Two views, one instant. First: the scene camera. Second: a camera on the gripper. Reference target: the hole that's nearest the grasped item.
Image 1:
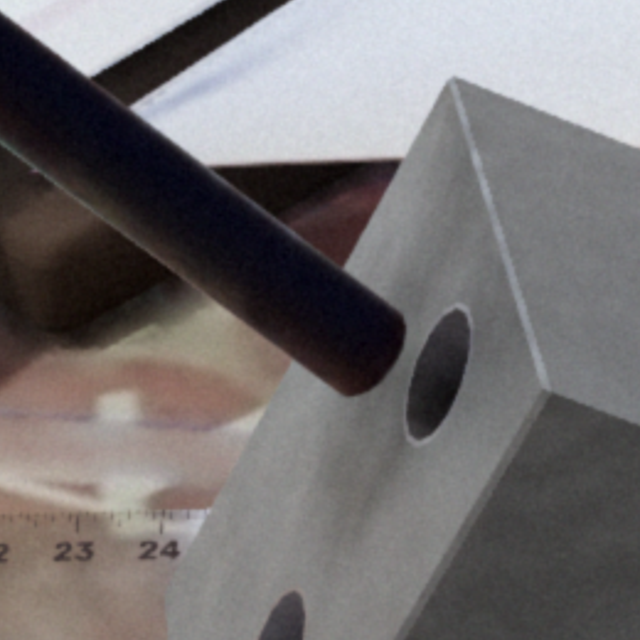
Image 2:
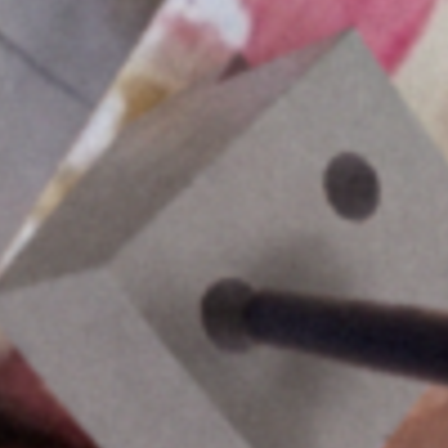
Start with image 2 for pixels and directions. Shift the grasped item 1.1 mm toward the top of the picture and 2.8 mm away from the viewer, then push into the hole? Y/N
No. That move goes the wrong way. Tilt the grasped item's tail end 8° toward the top of the picture and 16° away from the viewer, pivoting on its leading end. Shift the grasped item 1.1 mm toward the top of the picture and 2.8 mm toward the viewer. Then push it straight in.
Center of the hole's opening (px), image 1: (437, 374)
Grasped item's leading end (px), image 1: (374, 356)
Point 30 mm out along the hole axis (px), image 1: (97, 245)
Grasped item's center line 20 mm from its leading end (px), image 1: (191, 219)
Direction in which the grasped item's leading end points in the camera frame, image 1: [0.77, 0.59, 0.23]
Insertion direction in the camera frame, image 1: [0.92, 0.37, 0.11]
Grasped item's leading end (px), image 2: (268, 316)
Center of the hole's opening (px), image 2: (233, 315)
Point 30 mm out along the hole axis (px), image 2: (363, 288)
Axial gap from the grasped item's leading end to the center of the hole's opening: 4.5 mm
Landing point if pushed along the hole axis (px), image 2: (251, 320)
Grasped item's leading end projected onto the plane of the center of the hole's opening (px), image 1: (423, 375)

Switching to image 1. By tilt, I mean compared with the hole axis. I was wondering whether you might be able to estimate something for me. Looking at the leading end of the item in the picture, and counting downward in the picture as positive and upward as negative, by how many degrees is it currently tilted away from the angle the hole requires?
+14°
